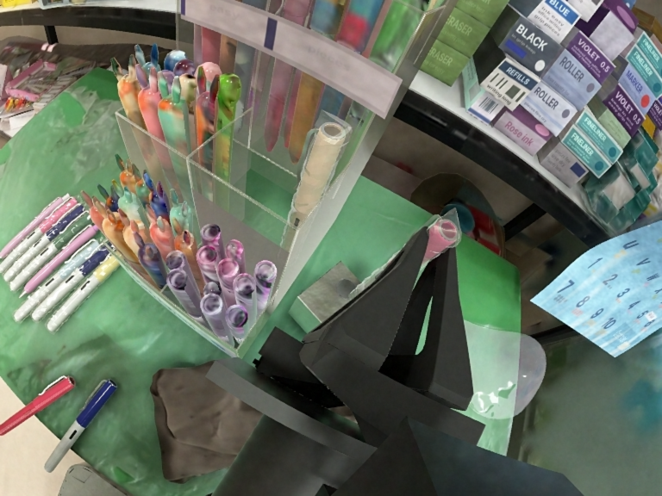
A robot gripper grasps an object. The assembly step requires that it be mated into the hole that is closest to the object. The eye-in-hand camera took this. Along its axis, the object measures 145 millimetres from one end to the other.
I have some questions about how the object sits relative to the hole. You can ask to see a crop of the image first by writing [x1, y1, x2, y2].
[320, 220, 420, 320]
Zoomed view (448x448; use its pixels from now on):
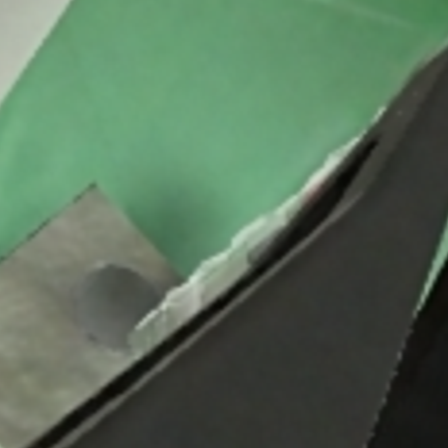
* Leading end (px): [168, 348]
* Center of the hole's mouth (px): [118, 307]
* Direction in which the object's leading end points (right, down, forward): [-0.22, 0.37, 0.90]
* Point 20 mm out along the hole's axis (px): [153, 272]
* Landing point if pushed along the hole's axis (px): [167, 349]
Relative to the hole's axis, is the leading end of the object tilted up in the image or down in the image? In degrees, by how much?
4° up
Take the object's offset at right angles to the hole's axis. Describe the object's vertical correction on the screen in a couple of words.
Move it up
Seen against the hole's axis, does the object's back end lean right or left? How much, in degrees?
3° left
